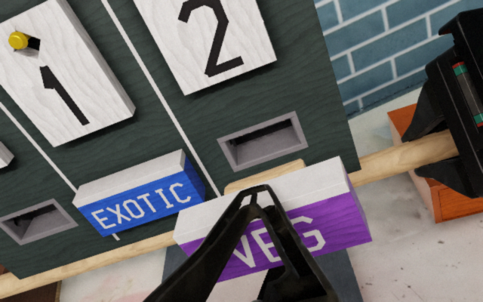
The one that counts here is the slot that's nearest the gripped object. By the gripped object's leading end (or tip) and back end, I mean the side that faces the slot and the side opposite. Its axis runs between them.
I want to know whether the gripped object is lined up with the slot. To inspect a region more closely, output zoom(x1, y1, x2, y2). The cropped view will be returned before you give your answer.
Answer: zoom(160, 30, 390, 260)
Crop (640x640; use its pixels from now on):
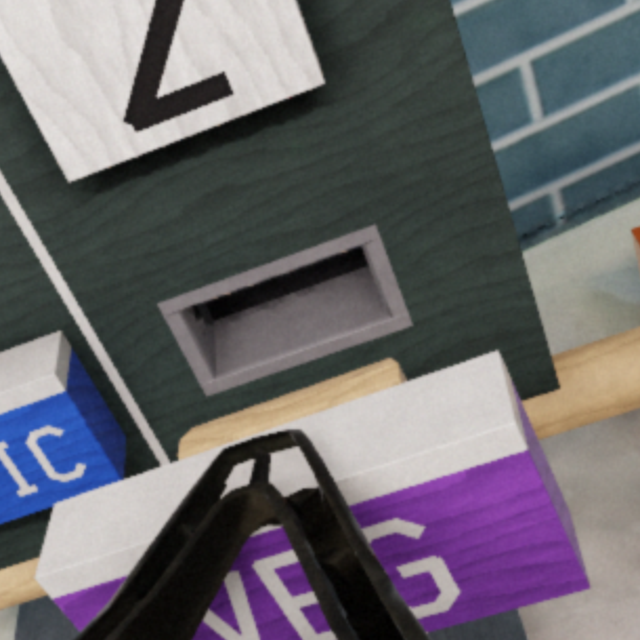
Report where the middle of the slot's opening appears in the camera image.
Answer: (286, 314)
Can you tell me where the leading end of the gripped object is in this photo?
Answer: (307, 424)
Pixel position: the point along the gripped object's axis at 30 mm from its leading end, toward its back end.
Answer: (307, 553)
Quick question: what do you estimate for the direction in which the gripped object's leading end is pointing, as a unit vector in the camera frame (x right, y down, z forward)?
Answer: [0.06, -0.58, 0.81]
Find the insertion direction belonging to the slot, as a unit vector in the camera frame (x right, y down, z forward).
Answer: [-0.04, -0.58, 0.82]
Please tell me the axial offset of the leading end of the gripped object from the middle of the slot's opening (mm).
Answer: 53.8 mm
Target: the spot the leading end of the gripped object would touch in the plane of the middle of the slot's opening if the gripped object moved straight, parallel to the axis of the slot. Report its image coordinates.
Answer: (281, 262)
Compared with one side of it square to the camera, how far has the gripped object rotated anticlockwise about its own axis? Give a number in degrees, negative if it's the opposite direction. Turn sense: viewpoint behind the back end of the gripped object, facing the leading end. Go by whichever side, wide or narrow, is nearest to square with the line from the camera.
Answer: 24
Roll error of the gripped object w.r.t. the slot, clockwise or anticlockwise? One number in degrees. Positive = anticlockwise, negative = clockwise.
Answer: 5
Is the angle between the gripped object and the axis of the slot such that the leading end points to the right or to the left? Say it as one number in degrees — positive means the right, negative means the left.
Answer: 6
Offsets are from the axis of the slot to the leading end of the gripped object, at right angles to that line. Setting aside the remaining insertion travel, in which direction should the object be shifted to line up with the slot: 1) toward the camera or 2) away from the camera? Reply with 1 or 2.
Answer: 2
